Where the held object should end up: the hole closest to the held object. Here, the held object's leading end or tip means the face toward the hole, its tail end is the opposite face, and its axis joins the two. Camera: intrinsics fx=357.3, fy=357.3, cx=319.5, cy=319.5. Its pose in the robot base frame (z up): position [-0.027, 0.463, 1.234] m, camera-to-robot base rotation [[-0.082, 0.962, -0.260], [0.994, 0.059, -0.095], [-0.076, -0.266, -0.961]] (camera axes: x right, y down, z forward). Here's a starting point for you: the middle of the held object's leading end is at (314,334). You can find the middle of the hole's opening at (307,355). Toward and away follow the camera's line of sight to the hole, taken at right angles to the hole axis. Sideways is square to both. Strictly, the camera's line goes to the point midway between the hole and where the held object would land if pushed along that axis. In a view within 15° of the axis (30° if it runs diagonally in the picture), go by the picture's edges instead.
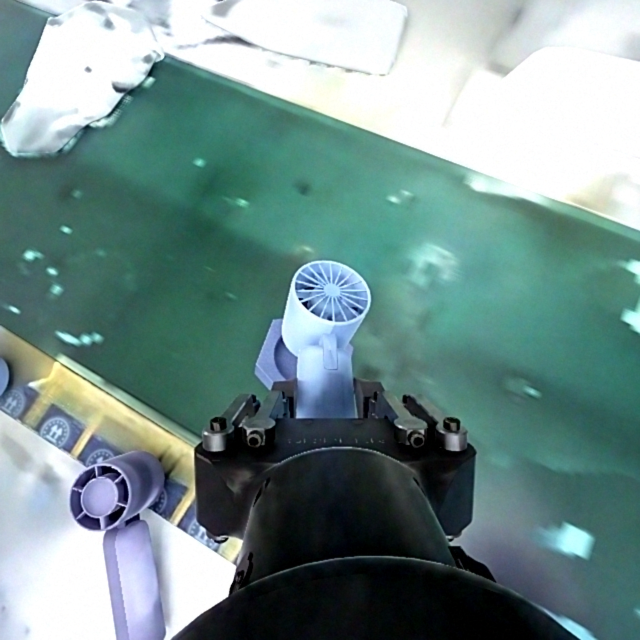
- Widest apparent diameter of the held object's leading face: 66 px
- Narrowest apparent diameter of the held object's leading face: 54 px
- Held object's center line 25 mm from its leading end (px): (321,316)
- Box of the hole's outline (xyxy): [273, 325, 339, 387]
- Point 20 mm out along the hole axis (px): (311,346)
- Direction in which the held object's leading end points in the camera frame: [-0.23, 0.56, 0.80]
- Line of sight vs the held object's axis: 35°
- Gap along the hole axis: 3.16 cm
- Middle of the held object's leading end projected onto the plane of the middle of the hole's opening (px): (307,349)

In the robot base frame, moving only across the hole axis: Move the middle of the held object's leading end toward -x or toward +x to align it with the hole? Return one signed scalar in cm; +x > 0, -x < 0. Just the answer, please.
+0.56

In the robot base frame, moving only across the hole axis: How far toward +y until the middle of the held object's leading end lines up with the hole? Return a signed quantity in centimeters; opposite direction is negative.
+0.04

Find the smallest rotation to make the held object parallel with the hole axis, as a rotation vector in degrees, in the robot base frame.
[1, 8, -2]

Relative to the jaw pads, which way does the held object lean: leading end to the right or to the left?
Left

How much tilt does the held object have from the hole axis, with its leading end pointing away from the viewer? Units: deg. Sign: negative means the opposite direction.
-8

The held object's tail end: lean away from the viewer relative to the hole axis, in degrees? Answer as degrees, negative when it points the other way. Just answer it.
+8

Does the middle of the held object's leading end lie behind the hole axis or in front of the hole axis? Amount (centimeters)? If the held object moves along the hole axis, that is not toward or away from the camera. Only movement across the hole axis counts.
0.54 cm behind

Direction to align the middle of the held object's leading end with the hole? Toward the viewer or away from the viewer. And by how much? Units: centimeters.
0.54 cm toward

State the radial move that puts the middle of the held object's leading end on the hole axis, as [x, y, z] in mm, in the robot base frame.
[5.6, 0.4, 1.2]
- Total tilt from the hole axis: 8°
